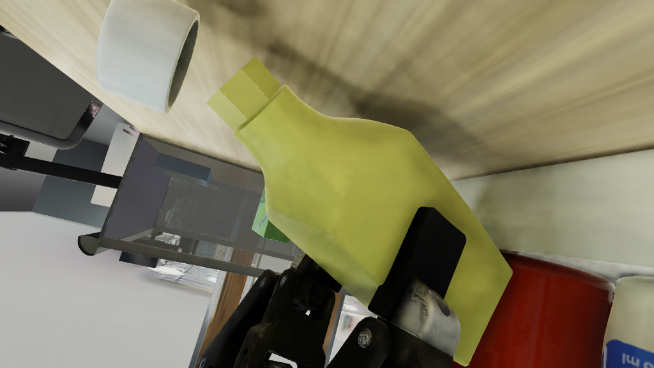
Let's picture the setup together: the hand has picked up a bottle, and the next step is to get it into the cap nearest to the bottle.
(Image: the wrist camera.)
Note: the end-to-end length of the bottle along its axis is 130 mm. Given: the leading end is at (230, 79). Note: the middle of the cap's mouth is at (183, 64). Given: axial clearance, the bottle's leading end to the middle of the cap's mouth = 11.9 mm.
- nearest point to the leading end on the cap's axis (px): (228, 84)
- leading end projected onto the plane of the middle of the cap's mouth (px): (190, 62)
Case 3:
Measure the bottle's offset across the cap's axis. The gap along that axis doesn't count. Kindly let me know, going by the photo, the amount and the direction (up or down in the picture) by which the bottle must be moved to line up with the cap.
Down, 1.5 mm
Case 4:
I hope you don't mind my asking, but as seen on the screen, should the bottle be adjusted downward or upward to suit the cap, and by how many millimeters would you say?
Downward, 1.5 mm
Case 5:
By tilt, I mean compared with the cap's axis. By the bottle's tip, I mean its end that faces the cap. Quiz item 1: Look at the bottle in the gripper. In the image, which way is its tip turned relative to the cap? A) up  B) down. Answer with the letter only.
A
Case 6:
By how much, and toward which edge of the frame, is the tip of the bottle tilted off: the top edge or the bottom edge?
25° toward the top edge
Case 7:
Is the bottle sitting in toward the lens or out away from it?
out
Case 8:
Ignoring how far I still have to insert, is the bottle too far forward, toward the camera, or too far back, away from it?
It's too far back.
